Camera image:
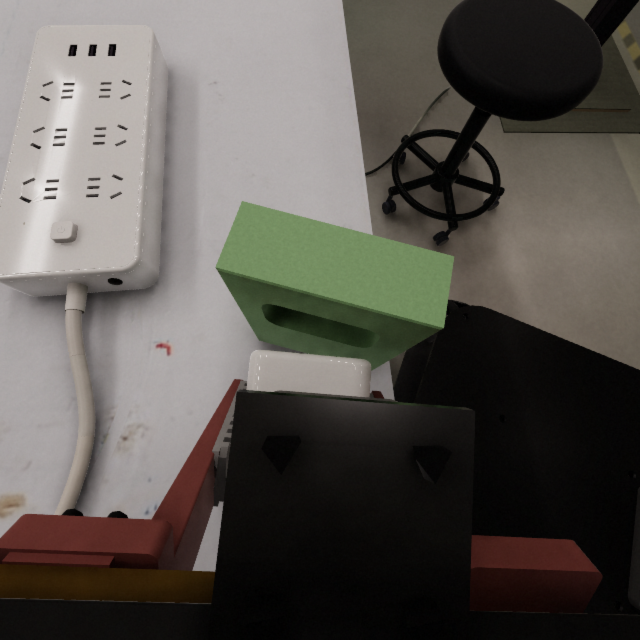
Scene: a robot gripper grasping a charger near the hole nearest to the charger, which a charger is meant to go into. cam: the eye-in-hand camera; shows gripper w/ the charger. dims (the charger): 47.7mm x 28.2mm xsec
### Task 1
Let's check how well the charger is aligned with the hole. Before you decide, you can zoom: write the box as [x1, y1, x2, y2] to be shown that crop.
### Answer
[210, 210, 480, 480]
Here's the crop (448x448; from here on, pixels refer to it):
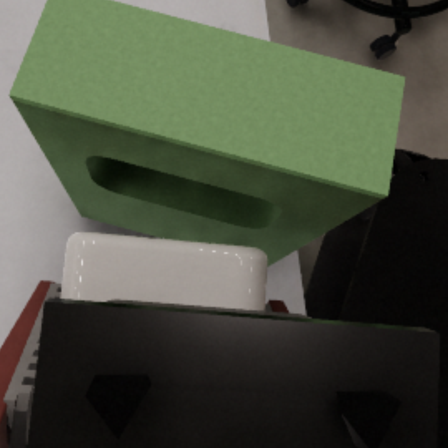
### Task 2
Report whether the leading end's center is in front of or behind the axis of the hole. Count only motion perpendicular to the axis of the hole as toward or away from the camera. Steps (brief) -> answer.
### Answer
Leading end at (169, 239), hole at (181, 195)
Gap along the axis ≈ 13.4 mm
Pushed straight in, it lands at (183, 189)
Its miss has a component of 6.6 px toward the viewer
Scale that way ≈ 1.05 px/mm
Offset = 6.6 / 1.05 = 6.3 mm
Answer: In front
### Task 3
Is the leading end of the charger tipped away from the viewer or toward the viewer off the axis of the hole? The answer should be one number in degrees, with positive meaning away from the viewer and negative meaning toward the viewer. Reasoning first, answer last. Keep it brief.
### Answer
If it were straight, the charger would be seen about 80° from end-on
It's seen about 90° from end-on
Its tail end leans 90 - 80 = 10° away from the viewer, so its leading end points toward the viewer
Answer: -10
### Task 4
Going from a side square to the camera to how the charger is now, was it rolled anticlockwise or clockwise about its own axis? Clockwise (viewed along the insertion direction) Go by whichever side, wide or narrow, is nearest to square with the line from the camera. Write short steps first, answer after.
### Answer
Across its leading end, its midline runs from (76, 231) to (263, 248)
Square to the camera, that would run from (75, 231) to (262, 248)
So it's rolled about 2° anticlockwise
Answer: Anticlockwise
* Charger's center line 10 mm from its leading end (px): (165, 280)
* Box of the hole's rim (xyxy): [85, 156, 280, 228]
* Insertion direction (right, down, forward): [0.25, -0.92, 0.29]
